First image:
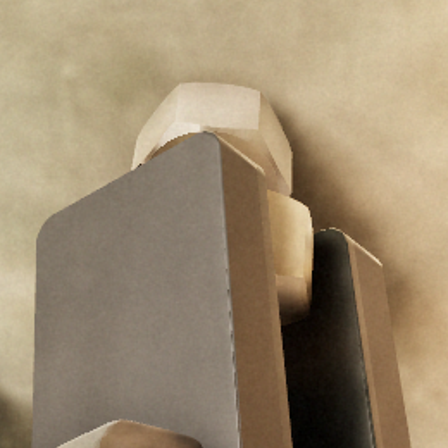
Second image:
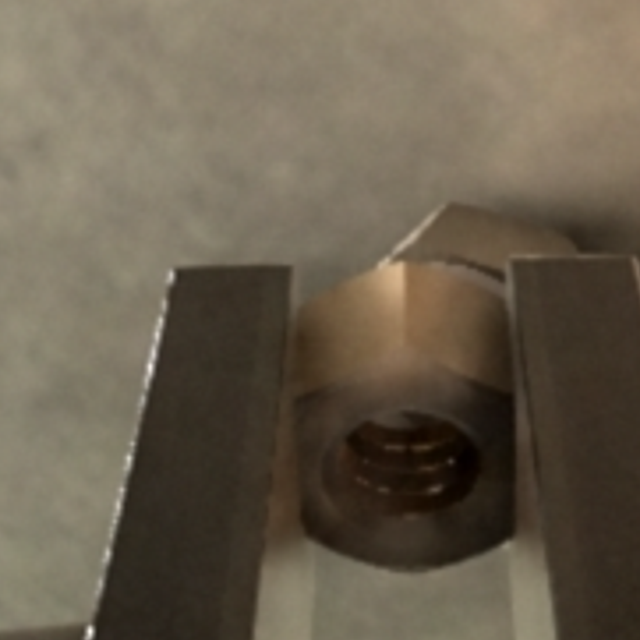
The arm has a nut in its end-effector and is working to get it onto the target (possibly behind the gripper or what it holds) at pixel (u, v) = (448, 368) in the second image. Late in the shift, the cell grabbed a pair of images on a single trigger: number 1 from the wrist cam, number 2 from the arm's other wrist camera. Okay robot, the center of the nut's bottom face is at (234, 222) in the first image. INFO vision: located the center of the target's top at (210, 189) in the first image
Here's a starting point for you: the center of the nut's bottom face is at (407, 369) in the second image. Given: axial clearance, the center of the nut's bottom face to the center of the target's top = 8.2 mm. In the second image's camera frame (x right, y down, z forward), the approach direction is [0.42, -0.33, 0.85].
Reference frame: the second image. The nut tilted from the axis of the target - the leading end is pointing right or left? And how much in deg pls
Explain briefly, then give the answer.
Leading end at (407, 369)
10 mm back along its center line: (408, 490)
If it were straight, that would be at (347, 444)
The difference has a component of 58.5 px right
At about 18.62 px/mm, that's 58.5 / 18.62 = 3.1 mm
Its rear end leans asin(3.1 / 10) = 18° that way, so its leading end points left
So: left, 18°

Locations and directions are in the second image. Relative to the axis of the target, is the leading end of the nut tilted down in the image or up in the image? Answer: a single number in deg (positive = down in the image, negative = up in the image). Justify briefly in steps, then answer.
Leading end at (407, 369)
10 mm back along its center line: (408, 490)
If it were straight, that would be at (347, 444)
The difference has a component of 41.1 px down in the image
At about 17.01 px/mm, that's 41.1 / 17.01 = 2.4 mm
Its rear end leans asin(2.4 / 10) = 14° that way, so its leading end points up in the image
So: -14

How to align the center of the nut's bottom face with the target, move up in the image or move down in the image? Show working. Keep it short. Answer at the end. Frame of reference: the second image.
Leading end at (407, 369), target at (448, 368)
Gap along the axis ≈ 8.2 mm
Pushed straight on, it lands at (450, 315)
Its miss has a component of 51.9 px up in the image
Scale that way ≈ 15.15 px/mm
Offset = 51.9 / 15.15 = 3.4 mm
So: down
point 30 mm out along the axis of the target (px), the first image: (188, 401)
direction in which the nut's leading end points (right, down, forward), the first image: [0.08, -0.87, 0.49]
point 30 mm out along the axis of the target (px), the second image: (264, 612)
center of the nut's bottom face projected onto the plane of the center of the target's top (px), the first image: (238, 173)

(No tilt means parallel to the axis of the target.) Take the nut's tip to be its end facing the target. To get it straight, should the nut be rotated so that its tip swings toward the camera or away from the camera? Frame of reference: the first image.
Away from the camera
